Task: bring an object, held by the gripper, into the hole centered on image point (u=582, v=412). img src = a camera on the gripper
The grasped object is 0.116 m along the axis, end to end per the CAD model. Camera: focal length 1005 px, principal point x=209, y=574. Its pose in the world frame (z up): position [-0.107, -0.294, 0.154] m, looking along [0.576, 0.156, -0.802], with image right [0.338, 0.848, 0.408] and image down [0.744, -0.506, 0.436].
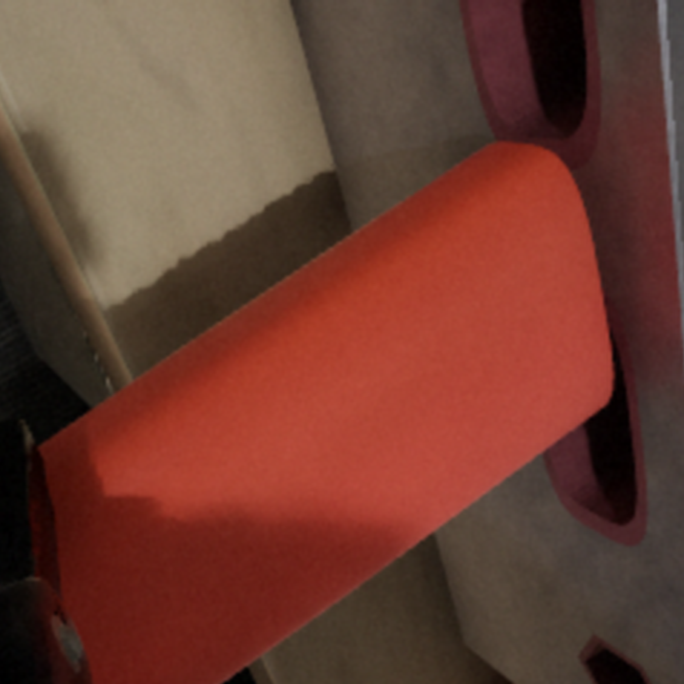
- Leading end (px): x=549, y=282
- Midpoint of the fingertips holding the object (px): x=34, y=604
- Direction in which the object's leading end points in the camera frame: [0.81, -0.57, 0.16]
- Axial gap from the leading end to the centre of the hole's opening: 4.4 mm
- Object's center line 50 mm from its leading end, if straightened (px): x=242, y=459
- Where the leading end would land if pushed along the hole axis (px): x=574, y=267
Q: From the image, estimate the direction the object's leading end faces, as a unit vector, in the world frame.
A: [-0.06, 1.00, -0.05]
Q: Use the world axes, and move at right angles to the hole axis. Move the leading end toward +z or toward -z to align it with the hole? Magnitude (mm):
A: -z, 2.9 mm
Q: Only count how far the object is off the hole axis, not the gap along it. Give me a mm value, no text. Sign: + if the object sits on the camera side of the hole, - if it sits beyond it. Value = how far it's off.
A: 16.7
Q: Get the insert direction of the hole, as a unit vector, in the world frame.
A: [0.00, 1.00, 0.00]
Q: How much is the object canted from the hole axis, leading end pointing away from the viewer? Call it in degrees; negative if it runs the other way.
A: 1
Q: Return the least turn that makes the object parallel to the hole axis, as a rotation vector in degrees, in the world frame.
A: [3, 0, -3]
